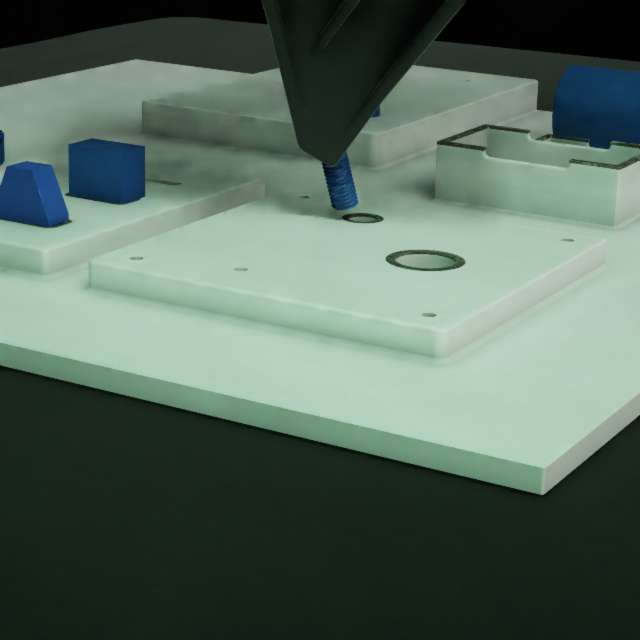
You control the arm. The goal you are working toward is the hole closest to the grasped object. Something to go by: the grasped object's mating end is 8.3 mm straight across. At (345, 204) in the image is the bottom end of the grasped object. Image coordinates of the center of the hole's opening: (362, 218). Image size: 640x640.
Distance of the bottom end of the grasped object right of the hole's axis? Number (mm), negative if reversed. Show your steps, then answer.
Bottom at (345, 204), hole at (362, 218)
Gap along the axis ≈ 4.4 mm
Pushed straight in, it lands at (344, 218)
Its miss has a component of 18.0 px left
Scale that way ≈ 3.28 px/mm
Offset = 18.0 / 3.28 = 5.5 mm
Final answer: -5.5
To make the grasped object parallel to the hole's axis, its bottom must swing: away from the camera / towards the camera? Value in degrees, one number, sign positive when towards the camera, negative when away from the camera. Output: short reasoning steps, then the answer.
If it were straight, the grasped object would be seen about 76° from end-on
It's seen about 64° from end-on
Its tail end leans 76 - 64 = 12° towards the camera, so its bottom points away from the camera
Final answer: +12
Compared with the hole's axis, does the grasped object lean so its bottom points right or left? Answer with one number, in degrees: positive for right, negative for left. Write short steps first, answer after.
Bottom at (345, 204)
10 mm back along its center line: (338, 175)
If it were straight, that would be at (346, 172)
The difference has a component of 8.1 px left
At about 3.32 px/mm, that's 8.1 / 3.32 = 2.4 mm
Its tail end leans asin(2.4 / 10) = 14° that way, so its bottom points right
Final answer: +14
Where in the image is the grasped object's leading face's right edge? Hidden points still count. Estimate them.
(358, 202)
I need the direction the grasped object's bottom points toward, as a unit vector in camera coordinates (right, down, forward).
[0.22, 0.84, 0.49]
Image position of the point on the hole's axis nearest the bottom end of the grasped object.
(363, 204)
